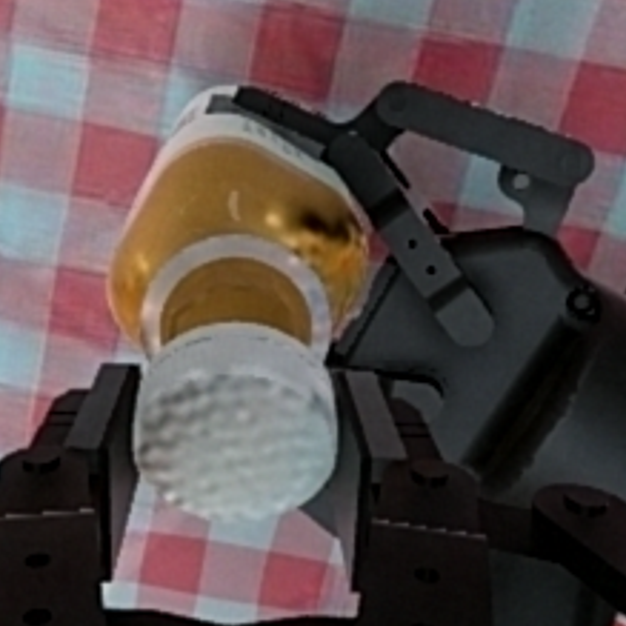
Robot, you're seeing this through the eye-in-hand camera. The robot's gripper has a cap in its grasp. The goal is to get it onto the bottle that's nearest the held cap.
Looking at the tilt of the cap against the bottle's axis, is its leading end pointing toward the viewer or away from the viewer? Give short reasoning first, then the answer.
Leading end at (235, 403)
10 mm back along its center line: (234, 439)
If it were straight, that would be at (235, 429)
The difference has a component of 10.3 px away from the viewer
At about 5.12 px/mm, that's 10.3 / 5.12 = 2.0 mm
Its back end leans asin(2.0 / 10) = 12° that way, so its leading end points toward the viewer
Answer: toward
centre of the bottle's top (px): (235, 348)
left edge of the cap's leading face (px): (138, 401)
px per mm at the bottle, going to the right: 4.8
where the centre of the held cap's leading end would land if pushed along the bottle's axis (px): (236, 350)
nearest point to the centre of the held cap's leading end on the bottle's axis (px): (234, 402)
